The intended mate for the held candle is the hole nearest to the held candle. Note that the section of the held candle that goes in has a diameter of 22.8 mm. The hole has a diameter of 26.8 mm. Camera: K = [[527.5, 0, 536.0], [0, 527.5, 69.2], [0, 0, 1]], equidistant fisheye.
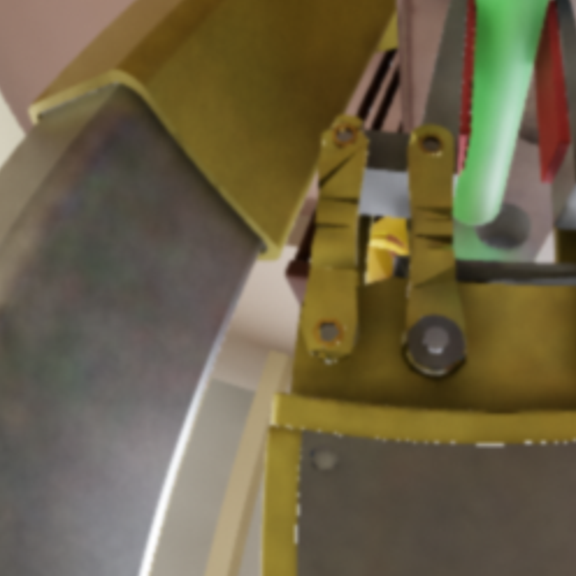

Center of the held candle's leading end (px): (473, 205)
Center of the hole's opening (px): (502, 225)
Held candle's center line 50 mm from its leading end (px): (488, 121)
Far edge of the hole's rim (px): (503, 202)
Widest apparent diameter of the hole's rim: 58 px
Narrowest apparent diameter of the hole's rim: 46 px
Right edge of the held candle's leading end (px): (499, 208)
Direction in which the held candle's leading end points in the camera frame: [-0.19, 0.80, 0.57]
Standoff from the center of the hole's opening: 16.1 mm
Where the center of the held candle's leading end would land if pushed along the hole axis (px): (473, 226)
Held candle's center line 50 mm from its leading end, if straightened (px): (475, 122)
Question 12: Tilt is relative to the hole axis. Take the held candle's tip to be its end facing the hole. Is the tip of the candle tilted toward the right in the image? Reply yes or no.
no
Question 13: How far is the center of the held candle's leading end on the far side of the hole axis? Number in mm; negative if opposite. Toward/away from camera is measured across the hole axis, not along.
-1.7
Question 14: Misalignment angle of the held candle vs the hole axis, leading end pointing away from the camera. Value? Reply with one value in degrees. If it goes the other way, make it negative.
-1
